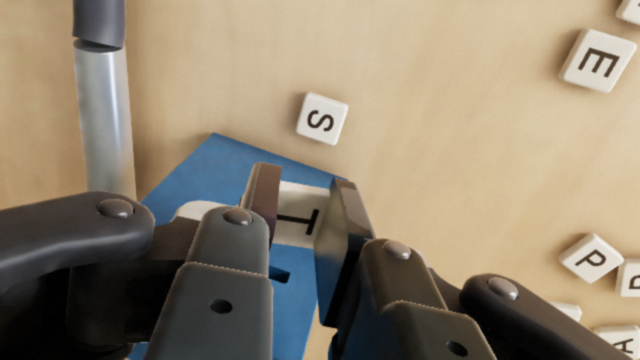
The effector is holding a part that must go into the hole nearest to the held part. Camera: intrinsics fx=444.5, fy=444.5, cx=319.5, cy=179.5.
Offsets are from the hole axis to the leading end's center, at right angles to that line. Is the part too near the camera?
Yes
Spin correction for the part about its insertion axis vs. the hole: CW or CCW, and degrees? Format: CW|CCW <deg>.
CW 17
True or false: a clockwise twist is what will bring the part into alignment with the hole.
True
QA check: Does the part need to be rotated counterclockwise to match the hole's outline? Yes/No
No
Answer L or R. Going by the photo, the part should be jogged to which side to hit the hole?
L
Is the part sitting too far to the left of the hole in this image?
No
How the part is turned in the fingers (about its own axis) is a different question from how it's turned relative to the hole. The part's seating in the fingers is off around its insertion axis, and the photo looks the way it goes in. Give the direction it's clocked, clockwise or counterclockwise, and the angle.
counterclockwise, 7°
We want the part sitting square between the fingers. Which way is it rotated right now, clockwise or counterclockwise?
Right now it's rotated counterclockwise, by 7°.
